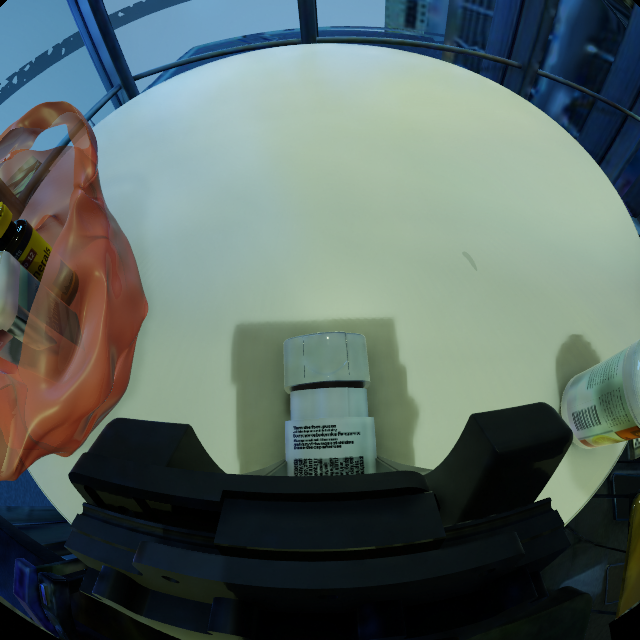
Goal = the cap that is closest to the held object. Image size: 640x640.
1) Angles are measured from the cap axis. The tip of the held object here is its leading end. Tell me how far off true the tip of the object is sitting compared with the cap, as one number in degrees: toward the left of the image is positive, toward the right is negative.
-2°
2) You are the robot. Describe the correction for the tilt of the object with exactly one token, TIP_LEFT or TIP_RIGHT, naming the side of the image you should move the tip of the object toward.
TIP_LEFT
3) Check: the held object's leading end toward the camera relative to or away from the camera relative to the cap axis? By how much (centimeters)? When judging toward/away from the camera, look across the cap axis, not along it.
Hard to tell from this view: probably between 0.40 cm toward and 0.60 cm away. I'd look again from closer, or from another side.
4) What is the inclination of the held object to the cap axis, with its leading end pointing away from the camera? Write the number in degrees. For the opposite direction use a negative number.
-1
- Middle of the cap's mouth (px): (327, 388)
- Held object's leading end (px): (328, 393)
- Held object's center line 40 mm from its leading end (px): (331, 468)
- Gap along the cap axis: 0.29 cm
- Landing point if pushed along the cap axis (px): (328, 387)
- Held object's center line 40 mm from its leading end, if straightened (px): (333, 468)
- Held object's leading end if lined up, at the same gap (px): (328, 393)
